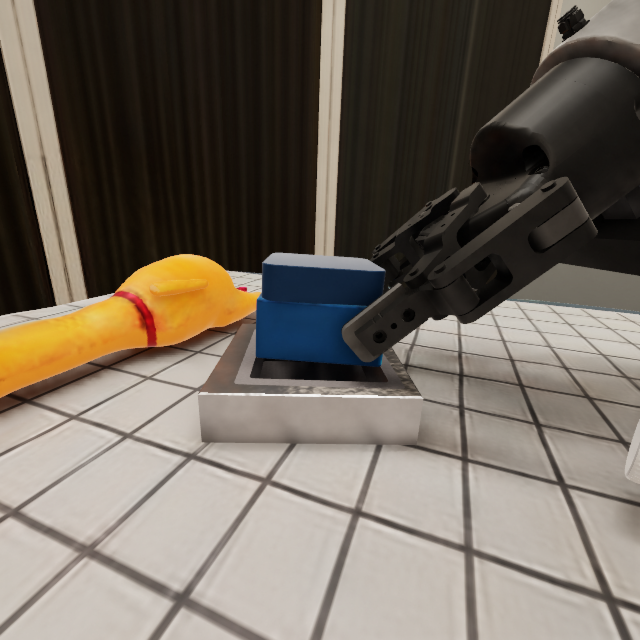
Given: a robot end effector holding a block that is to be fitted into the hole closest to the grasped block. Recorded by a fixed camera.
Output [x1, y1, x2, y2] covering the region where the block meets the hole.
[240, 190, 530, 480]
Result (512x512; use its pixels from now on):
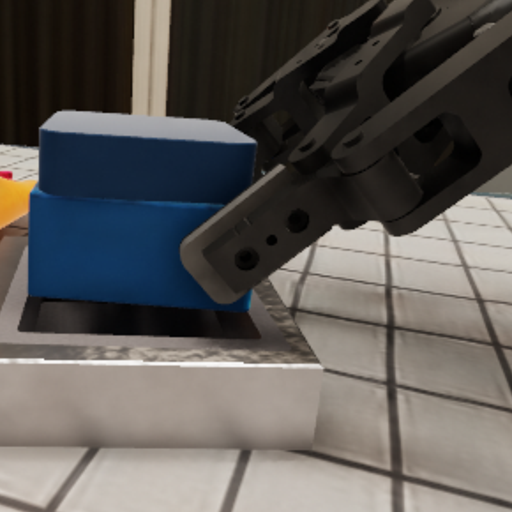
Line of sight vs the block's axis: 70°
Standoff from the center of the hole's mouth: 4.7 mm
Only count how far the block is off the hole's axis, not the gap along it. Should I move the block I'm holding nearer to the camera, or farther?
I should move it nearer.
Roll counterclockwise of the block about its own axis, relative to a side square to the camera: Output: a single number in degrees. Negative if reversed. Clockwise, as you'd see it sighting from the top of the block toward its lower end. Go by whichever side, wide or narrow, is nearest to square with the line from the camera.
1
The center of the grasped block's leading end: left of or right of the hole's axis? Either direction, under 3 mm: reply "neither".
neither
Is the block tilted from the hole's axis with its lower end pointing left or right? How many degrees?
2° left
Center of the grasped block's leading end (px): [136, 268]
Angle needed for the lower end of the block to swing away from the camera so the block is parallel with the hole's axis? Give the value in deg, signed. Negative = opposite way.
1
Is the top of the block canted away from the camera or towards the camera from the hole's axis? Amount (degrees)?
1° away
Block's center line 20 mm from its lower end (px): [140, 212]
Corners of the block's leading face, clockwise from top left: [52, 234], [222, 245], [250, 313], [18, 298]
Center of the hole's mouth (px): [134, 288]
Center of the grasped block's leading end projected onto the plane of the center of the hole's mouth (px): [135, 280]
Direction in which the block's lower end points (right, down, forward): [-0.07, 0.96, 0.28]
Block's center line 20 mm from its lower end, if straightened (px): [138, 212]
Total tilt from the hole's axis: 2°
